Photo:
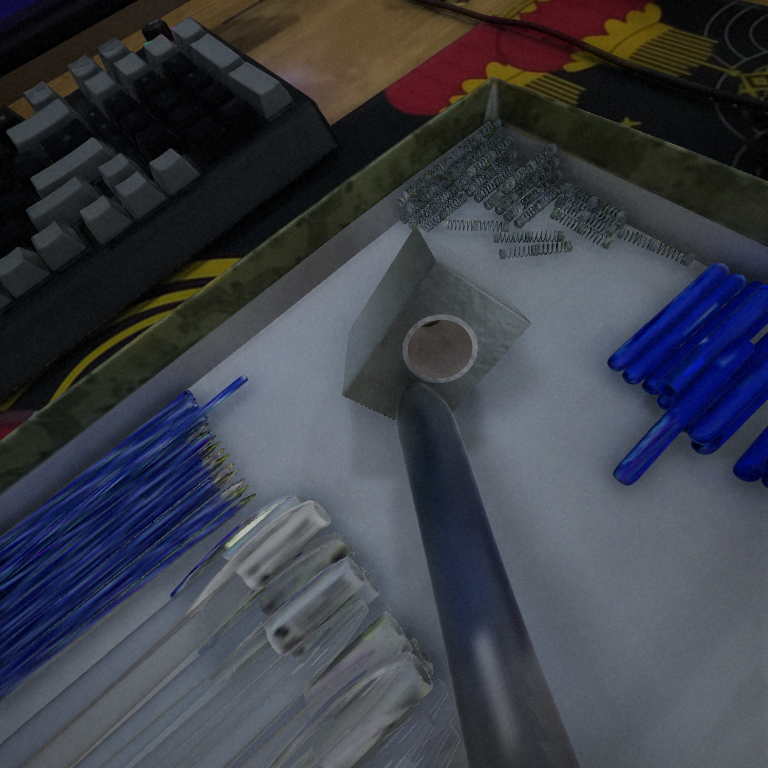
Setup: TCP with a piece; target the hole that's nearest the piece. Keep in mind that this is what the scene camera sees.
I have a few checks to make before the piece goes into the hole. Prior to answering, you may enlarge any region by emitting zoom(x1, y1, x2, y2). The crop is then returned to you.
zoom(240, 250, 560, 570)
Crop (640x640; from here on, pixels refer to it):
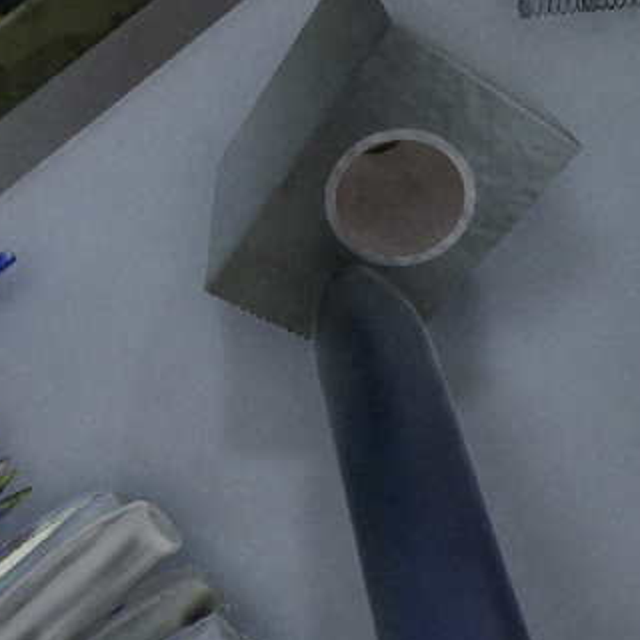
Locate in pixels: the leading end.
[351, 283]
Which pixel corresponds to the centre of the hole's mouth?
[400, 201]
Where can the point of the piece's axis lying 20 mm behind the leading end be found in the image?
[386, 402]
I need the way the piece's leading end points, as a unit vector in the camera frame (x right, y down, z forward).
[-0.11, -0.60, 0.79]
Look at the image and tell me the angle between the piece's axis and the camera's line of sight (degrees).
40
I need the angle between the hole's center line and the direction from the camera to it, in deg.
30
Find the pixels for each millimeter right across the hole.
8.4
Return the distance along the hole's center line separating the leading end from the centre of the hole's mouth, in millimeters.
3.3
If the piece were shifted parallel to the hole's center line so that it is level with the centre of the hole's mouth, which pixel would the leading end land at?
[348, 268]
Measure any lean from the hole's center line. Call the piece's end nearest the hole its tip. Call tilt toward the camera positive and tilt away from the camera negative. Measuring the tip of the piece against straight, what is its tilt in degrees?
+5°
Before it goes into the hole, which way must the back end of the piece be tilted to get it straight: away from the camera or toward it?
The back end must be tilted 5° toward the camera.
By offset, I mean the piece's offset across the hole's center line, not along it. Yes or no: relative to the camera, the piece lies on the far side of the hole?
Yes
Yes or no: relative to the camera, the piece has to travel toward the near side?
Yes
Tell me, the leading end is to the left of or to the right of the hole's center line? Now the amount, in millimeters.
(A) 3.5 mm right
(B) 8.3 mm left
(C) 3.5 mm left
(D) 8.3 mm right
B
